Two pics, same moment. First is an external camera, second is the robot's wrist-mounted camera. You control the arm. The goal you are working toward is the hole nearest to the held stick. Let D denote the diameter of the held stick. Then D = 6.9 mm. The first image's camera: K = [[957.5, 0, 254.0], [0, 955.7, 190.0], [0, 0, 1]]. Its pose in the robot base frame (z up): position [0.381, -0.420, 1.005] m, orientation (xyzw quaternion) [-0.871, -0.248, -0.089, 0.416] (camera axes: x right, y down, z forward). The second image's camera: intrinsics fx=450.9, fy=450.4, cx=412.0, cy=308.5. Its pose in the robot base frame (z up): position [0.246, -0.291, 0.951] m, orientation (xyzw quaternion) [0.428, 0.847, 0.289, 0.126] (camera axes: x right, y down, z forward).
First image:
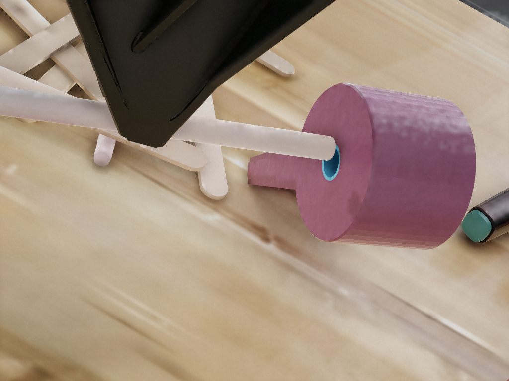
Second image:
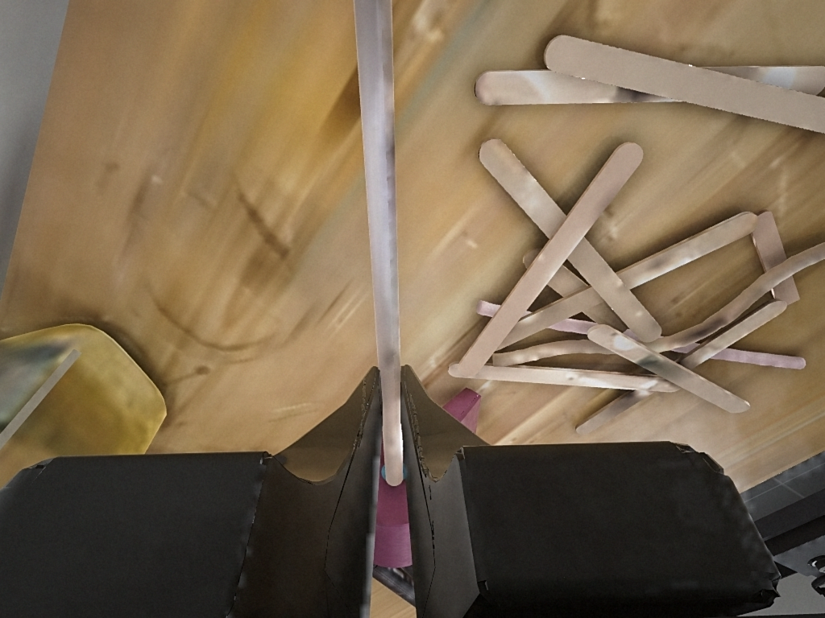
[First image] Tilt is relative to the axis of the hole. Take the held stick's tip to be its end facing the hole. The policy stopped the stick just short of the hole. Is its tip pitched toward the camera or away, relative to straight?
Its tip is pitched away from the camera.
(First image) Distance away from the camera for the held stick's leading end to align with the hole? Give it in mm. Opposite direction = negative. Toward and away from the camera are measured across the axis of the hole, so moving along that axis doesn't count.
3
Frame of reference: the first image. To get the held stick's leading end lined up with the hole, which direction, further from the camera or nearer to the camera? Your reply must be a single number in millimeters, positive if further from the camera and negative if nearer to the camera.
3
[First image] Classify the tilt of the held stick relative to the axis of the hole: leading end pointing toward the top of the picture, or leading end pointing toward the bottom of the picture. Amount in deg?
down, 1°
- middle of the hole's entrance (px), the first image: (331, 162)
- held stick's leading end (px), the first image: (329, 148)
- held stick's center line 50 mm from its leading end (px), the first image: (167, 125)
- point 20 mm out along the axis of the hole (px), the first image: (269, 154)
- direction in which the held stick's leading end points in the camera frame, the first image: [0.89, 0.11, 0.44]
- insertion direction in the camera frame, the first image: [0.91, 0.09, 0.41]
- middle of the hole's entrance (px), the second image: (394, 471)
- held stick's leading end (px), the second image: (394, 478)
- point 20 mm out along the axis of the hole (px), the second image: (394, 441)
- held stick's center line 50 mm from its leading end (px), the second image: (390, 397)
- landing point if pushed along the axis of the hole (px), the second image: (394, 482)
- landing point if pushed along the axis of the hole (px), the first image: (338, 149)
